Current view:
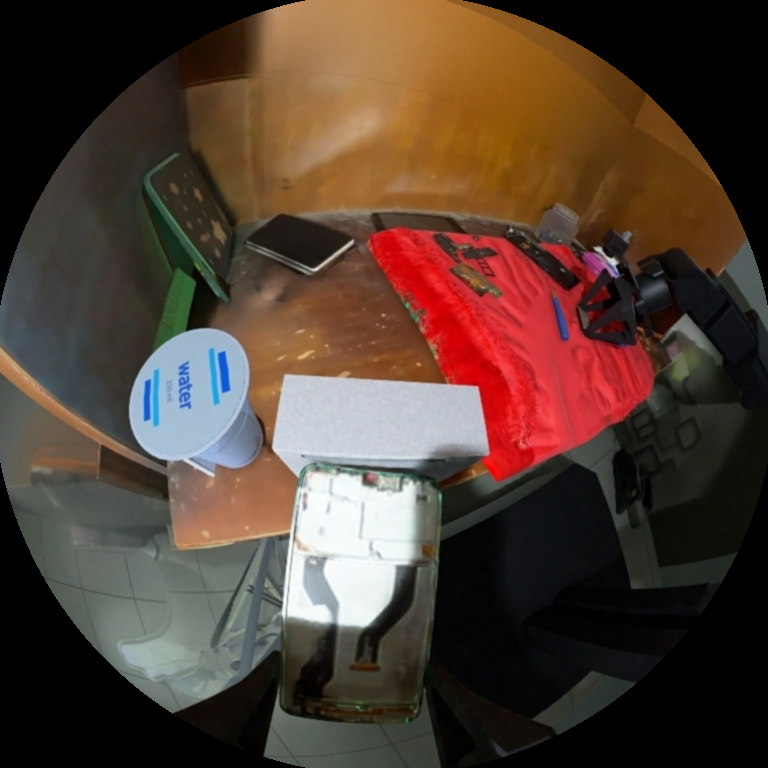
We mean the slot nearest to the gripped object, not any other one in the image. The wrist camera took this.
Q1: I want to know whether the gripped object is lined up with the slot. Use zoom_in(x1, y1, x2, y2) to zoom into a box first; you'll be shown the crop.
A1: zoom_in(130, 340, 530, 740)
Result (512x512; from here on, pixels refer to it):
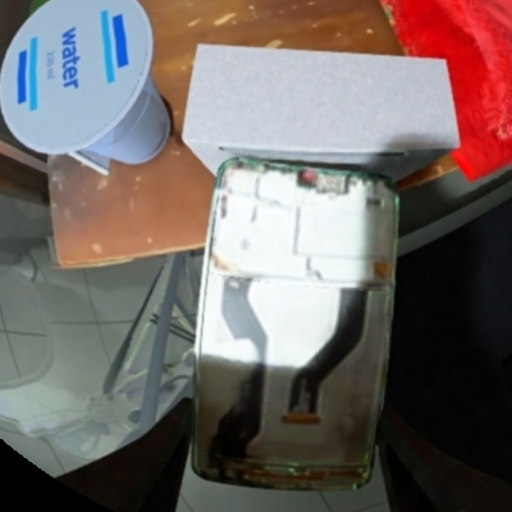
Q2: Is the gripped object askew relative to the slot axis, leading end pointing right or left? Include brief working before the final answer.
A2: Leading end at (310, 168)
50 mm back along its center line: (298, 294)
If it were straight, that would be at (310, 295)
The difference has a component of 12.5 px left
At about 2.75 px/mm, that's 12.5 / 2.75 = 4.5 mm
Its tail end leans asin(4.5 / 50) = 5° that way, so its leading end points right
Answer: right
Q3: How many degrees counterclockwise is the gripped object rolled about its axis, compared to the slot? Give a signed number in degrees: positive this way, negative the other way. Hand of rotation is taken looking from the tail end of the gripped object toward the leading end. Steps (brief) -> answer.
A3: Across its leading end, its midline runs from (229, 157) to (389, 174)
Matched to the slot, that would run from (229, 156) to (389, 175)
So it's rolled about 1° counterclockwise
Answer: 1
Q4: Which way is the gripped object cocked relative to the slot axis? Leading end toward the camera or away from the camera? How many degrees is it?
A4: 0°
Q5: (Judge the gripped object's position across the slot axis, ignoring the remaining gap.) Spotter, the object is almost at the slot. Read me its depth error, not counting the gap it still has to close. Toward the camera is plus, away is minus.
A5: -7.0 mm
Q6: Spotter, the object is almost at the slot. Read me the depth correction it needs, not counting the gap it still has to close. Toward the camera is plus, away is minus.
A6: +7.0 mm
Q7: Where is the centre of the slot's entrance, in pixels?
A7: (316, 154)
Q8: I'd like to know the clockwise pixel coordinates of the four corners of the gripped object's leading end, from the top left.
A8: (228, 155), (391, 173), (387, 176), (230, 158)
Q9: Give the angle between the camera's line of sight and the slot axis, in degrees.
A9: 76°
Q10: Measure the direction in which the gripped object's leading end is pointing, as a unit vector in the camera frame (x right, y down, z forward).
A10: [0.08, -0.86, 0.50]
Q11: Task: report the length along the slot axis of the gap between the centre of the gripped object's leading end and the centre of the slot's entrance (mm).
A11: 4.0 mm
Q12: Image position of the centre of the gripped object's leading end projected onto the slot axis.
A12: (316, 164)
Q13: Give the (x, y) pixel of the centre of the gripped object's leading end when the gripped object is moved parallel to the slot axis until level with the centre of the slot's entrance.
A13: (310, 158)
